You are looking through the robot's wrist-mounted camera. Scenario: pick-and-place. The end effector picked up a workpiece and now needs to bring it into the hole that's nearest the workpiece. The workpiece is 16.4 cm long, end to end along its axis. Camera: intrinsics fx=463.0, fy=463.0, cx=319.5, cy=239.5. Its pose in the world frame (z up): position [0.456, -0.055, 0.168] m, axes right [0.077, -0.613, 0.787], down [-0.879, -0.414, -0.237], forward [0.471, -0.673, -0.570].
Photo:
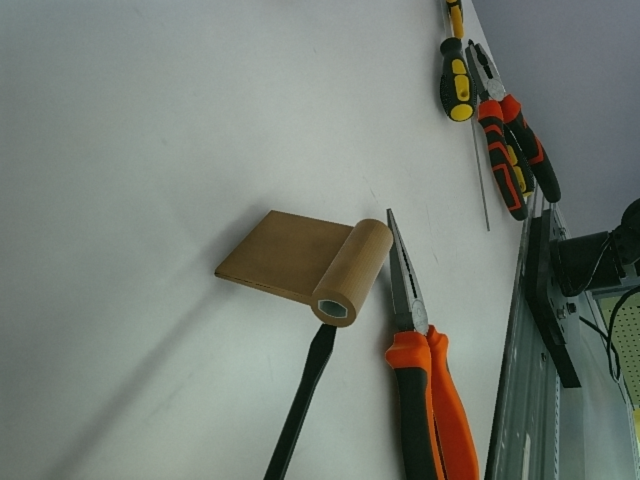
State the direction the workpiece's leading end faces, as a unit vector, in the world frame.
[0.90, -0.44, -0.07]
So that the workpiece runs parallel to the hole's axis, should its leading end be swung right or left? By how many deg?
right, 7°
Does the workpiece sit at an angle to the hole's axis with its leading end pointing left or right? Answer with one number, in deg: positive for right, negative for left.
-7
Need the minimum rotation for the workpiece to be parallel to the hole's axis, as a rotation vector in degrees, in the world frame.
[-2, -3, -5]
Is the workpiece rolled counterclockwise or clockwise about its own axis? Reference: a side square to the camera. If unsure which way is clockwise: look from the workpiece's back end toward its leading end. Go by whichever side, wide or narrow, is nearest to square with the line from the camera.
counterclockwise
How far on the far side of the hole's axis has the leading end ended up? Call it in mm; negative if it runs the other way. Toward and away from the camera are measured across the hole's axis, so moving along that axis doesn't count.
1.6
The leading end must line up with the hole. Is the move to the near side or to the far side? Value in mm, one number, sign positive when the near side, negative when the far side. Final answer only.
1.6
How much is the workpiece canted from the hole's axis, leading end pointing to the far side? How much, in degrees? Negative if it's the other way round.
0
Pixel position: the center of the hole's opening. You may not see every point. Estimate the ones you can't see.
(332, 308)
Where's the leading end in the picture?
(329, 325)
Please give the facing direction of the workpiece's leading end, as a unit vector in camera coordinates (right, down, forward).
[0.28, -0.59, 0.75]
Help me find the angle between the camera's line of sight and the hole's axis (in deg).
48°
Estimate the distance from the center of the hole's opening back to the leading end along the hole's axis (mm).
5.3 mm
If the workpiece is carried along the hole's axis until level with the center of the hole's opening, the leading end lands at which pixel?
(335, 314)
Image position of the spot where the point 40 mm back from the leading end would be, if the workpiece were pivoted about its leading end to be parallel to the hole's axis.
(270, 435)
